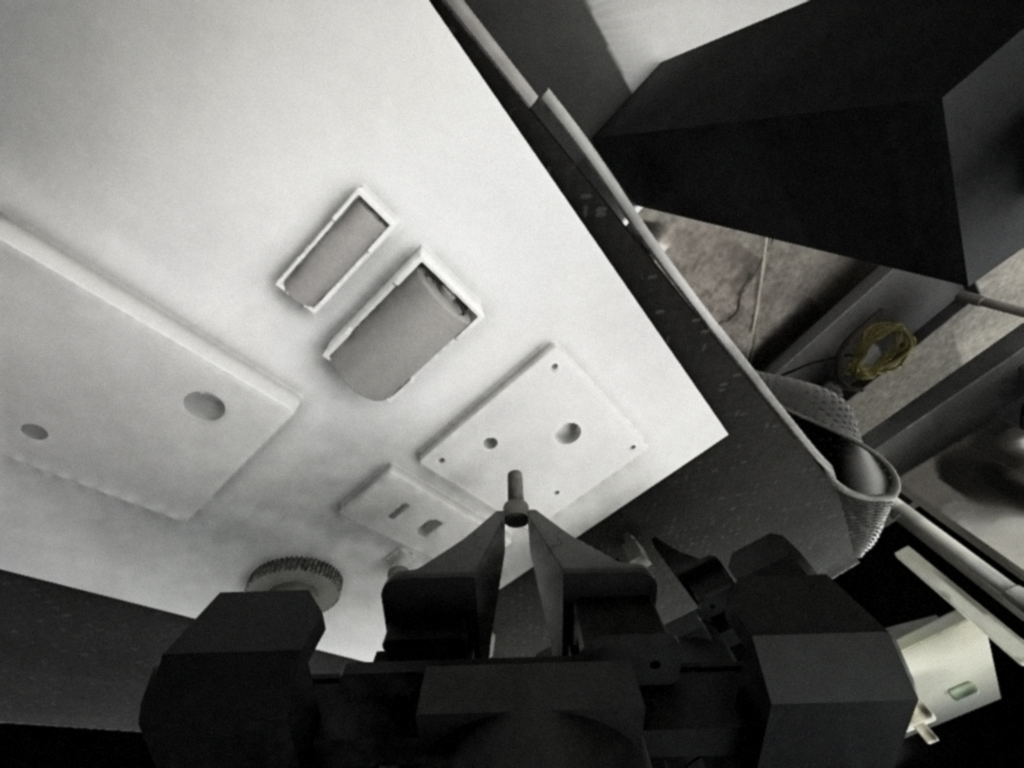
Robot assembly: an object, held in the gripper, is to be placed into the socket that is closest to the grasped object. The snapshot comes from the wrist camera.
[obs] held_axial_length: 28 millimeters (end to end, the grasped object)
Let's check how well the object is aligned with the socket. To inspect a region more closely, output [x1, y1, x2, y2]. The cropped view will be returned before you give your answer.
[430, 420, 570, 560]
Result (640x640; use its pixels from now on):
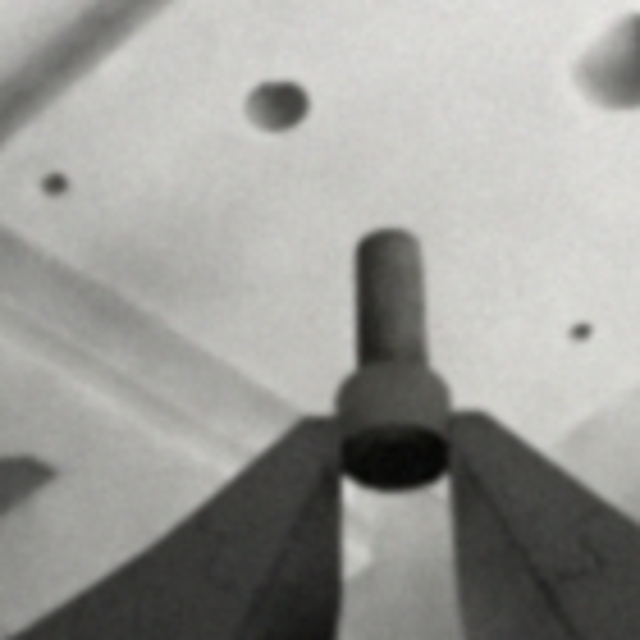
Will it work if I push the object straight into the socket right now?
No. Tilt the object's tail end 9° to the right and 3° nearer to the camera, pivoting on its leading end. Shift the object 10.0 mm to the left and 1.1 mm further from the camera. Then guide it straight in.
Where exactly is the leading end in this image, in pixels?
(388, 250)
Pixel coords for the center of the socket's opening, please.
(275, 107)
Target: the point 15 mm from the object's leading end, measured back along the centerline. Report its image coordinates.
(391, 355)
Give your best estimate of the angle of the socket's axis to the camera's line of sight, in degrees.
41°
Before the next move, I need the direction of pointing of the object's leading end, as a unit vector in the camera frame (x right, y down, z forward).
[-0.02, -0.58, 0.81]
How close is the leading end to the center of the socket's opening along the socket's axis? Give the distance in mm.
31.1 mm
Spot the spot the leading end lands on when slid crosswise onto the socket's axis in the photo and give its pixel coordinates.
(308, 276)
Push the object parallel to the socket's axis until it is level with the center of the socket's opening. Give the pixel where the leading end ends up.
(346, 84)
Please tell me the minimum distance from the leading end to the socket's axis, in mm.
10.1 mm
